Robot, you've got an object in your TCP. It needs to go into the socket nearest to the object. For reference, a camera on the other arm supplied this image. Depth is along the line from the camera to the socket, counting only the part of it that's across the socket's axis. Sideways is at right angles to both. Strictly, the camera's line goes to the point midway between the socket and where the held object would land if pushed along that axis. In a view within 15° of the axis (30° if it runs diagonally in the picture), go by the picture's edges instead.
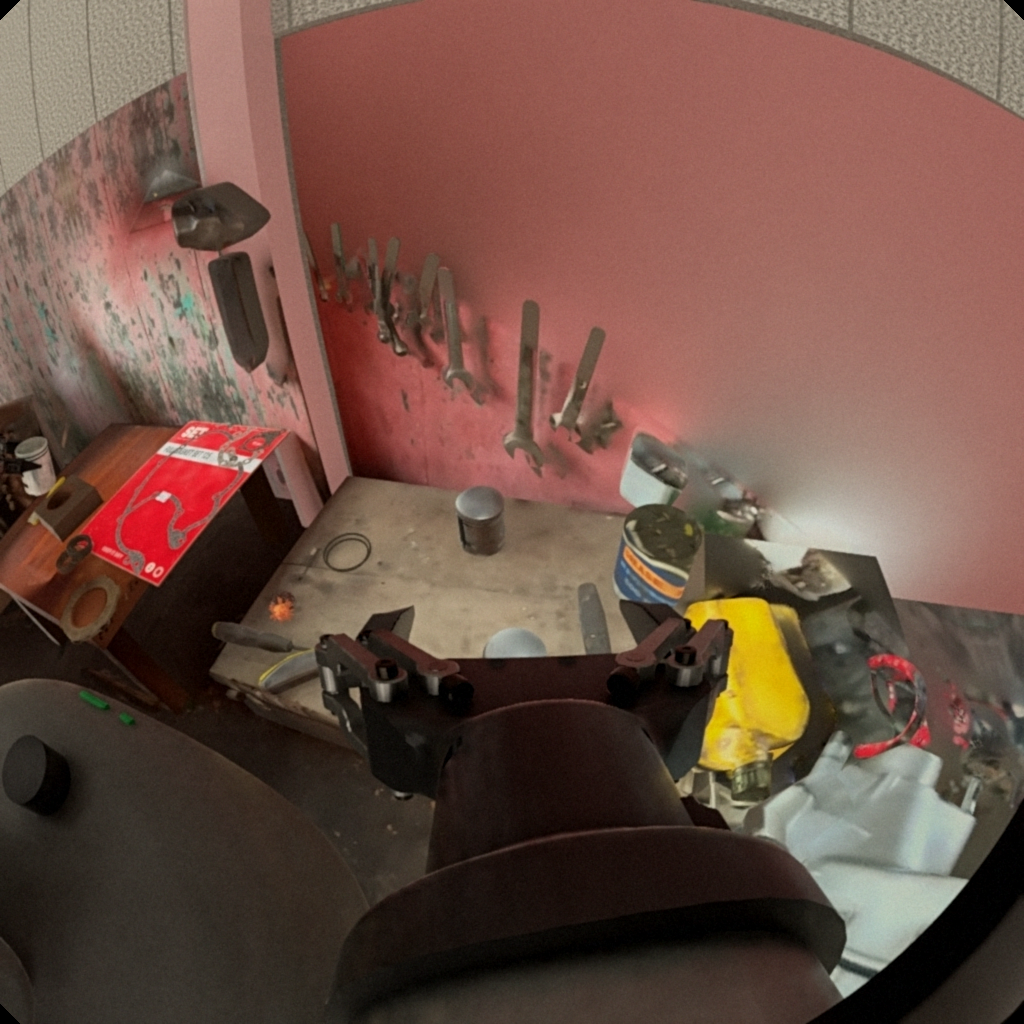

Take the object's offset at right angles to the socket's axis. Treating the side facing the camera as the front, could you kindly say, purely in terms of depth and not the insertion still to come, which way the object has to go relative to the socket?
Toward the front
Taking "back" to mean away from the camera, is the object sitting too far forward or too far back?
too far back
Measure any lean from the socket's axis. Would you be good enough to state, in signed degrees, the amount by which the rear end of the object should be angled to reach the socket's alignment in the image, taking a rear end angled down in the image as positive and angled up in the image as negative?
+16°
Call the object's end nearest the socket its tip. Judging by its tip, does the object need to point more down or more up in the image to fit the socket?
up
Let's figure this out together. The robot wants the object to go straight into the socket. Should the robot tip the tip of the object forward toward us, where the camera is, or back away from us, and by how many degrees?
Forward toward us, 8 degrees.
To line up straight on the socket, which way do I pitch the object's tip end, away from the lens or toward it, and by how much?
Toward the lens, 8°
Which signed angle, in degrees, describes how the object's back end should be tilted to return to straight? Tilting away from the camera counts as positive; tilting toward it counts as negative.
+8°
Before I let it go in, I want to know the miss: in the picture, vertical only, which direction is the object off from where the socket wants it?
Down
